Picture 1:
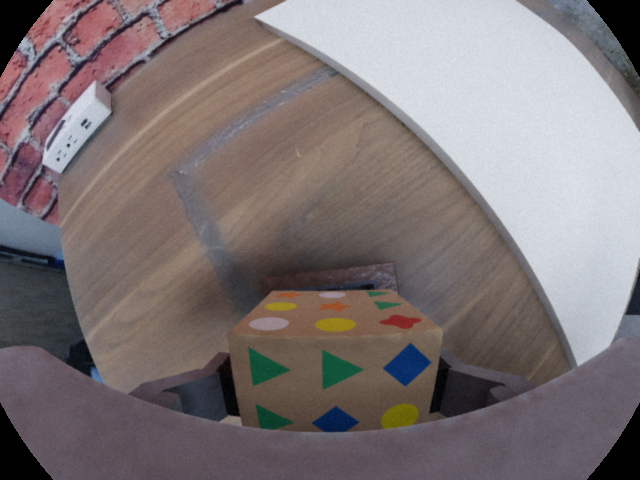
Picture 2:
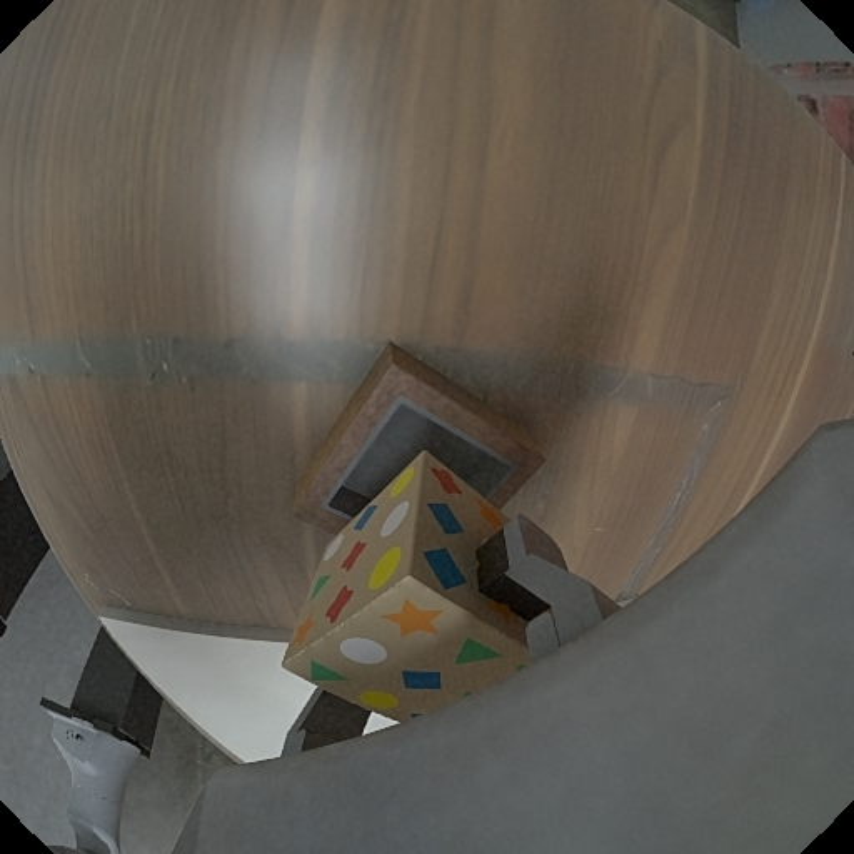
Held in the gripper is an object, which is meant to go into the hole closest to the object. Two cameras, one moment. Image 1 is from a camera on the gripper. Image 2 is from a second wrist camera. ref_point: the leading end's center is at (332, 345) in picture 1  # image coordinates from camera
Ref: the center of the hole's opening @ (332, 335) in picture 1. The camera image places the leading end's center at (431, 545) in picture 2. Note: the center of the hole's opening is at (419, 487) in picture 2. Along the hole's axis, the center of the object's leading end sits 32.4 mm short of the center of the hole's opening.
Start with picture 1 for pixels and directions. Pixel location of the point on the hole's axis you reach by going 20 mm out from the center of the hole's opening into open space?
(331, 342)

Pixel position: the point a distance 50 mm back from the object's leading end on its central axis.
(335, 414)

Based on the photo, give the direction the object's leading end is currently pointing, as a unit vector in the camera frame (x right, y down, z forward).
[0.03, 0.00, 1.00]

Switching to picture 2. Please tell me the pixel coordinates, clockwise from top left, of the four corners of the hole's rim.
(401, 402), (512, 467), (433, 551), (327, 505)

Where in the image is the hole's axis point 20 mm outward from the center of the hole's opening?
(425, 520)

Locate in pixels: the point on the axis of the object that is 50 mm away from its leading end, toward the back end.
(423, 667)

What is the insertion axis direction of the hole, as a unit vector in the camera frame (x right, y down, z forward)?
[-0.13, -0.48, 0.87]

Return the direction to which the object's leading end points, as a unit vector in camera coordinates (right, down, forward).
[0.05, -0.39, 0.92]

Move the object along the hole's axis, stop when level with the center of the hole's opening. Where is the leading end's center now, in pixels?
(420, 489)

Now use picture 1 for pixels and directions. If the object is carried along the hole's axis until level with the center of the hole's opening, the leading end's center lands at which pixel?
(333, 333)

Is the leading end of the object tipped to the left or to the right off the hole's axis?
left

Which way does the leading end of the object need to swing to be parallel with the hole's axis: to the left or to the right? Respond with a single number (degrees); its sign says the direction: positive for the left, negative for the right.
-2

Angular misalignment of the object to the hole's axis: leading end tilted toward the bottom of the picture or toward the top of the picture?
up

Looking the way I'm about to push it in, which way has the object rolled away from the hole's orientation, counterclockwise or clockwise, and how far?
Clockwise, 6°.

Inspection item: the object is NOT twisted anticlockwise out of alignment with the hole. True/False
True

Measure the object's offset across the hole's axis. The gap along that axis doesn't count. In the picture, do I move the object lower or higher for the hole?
Move it lower in the picture.

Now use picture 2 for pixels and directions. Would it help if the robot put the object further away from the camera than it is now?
No
